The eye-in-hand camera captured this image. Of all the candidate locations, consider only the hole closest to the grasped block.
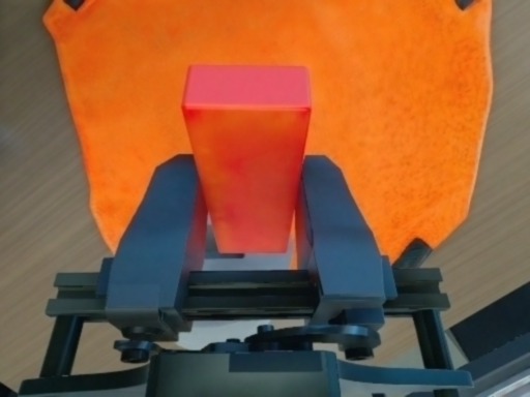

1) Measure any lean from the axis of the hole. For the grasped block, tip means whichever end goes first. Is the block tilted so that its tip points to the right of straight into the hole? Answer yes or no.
yes

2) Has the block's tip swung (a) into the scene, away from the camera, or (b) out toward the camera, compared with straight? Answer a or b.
a

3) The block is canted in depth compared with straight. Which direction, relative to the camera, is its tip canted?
Away from the camera

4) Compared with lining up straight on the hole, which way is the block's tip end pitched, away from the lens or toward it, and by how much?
Away from the lens, 4°

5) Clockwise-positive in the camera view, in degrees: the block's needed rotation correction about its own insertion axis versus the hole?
-4°

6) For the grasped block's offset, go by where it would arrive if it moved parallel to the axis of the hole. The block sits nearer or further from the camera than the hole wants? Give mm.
Nearer, 9 mm.

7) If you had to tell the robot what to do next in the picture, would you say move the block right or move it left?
I'd say move it left.

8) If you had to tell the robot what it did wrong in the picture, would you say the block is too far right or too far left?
I'd say it's too far right.

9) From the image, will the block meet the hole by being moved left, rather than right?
Yes
